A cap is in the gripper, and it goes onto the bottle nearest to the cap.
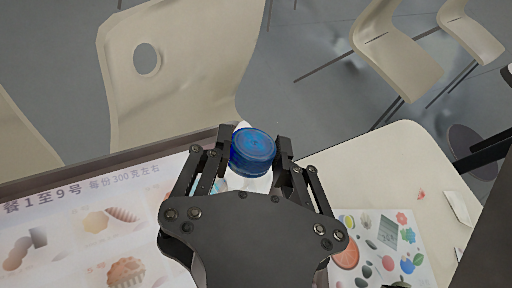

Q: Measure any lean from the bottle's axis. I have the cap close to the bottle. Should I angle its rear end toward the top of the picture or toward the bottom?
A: Bottom

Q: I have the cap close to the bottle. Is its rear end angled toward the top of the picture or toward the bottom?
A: Top
